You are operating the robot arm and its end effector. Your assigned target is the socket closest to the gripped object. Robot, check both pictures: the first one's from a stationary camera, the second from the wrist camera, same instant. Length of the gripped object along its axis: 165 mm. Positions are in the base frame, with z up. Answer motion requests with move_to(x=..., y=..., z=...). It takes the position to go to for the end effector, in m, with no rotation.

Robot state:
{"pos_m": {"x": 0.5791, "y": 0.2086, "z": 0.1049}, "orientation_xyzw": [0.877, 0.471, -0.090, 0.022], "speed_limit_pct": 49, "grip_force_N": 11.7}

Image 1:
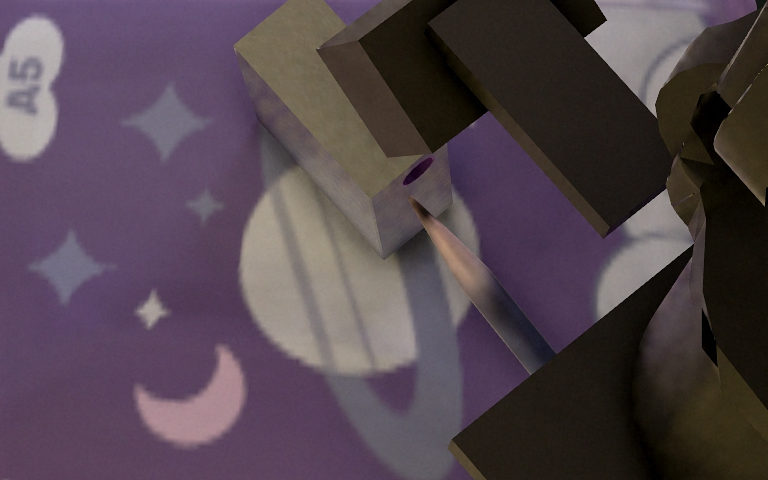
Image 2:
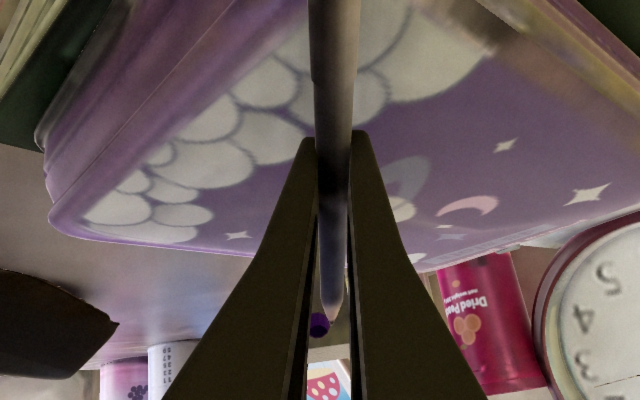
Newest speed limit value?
49%
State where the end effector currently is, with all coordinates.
{"x": 0.5791, "y": 0.2086, "z": 0.1049}
